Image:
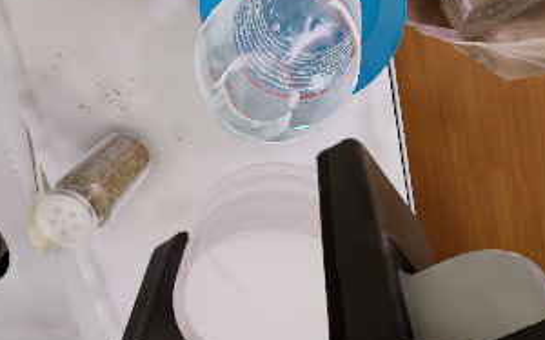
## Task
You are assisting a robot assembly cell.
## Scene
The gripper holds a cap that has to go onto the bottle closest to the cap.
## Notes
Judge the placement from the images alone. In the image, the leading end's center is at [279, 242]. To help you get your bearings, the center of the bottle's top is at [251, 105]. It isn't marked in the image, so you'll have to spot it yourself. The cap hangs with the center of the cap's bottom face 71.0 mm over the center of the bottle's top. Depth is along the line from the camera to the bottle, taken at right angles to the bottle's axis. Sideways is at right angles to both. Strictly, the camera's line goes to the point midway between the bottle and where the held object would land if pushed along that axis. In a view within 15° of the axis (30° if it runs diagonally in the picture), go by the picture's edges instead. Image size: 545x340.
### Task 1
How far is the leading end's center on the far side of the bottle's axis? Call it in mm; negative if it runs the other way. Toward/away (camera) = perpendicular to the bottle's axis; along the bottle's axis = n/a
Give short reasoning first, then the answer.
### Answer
Leading end at [279, 242], bottle at [251, 105]
Gap along the axis ≈ 71.0 mm
Pushed straight on, it lands at [318, 91]
Its miss has a component of 39.2 px to the near side
Scale that way ≈ 3.18 px/mm
Offset = 39.2 / 3.18 = 12.3 mm
Final answer: -12.3
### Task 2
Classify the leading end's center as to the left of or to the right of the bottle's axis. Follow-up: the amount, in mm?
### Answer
16.3 mm right
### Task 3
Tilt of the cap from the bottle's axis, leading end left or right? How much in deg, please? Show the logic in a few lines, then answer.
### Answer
Leading end at [279, 242]
10 mm back along its center line: [275, 288]
If it were straight, that would be at [268, 286]
The difference has a component of 7.3 px right
At about 7.28 px/mm, that's 7.3 / 7.28 = 1.0 mm
Its back end leans asin(1.0 / 10) = 6° that way, so its leading end points left
Final answer: 6° left
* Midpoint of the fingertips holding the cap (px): [287, 235]
